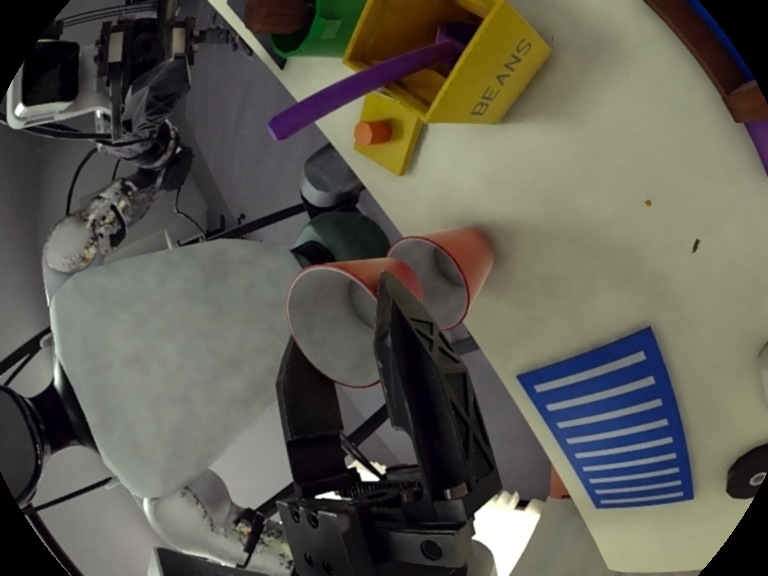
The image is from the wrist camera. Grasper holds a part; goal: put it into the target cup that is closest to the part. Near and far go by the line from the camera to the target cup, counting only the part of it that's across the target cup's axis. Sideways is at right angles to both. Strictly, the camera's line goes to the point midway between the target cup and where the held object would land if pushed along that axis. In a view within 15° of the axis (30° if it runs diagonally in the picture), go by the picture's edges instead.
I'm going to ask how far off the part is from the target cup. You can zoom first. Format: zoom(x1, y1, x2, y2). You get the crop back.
zoom(220, 140, 500, 420)
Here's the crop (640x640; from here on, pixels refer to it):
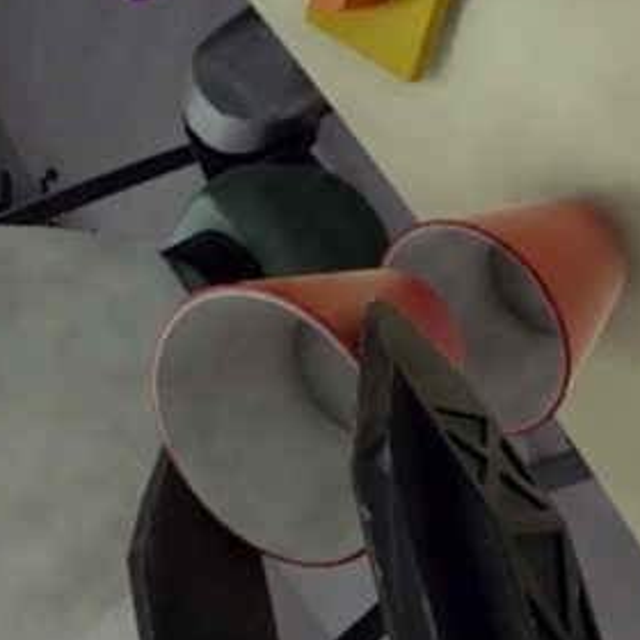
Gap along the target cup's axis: 10 mm
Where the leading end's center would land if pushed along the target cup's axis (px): (418, 326)
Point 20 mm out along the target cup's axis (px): (408, 375)
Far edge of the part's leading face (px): (343, 379)
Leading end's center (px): (392, 343)
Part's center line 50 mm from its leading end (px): (260, 437)
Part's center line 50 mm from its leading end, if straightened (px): (219, 458)
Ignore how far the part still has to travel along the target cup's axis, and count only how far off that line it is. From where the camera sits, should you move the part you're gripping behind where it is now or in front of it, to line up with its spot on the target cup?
In front
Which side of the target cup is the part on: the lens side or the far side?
the far side
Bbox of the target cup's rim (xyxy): [381, 229, 562, 429]
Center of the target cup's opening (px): (464, 334)
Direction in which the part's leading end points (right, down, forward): [0.47, -0.31, 0.83]
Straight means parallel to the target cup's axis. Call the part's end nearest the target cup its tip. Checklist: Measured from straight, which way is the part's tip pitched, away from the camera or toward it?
The tip is pitched 18° away from the camera.
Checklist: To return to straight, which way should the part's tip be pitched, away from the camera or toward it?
The tip should be pitched 18° toward the camera.
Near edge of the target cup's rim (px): (538, 285)
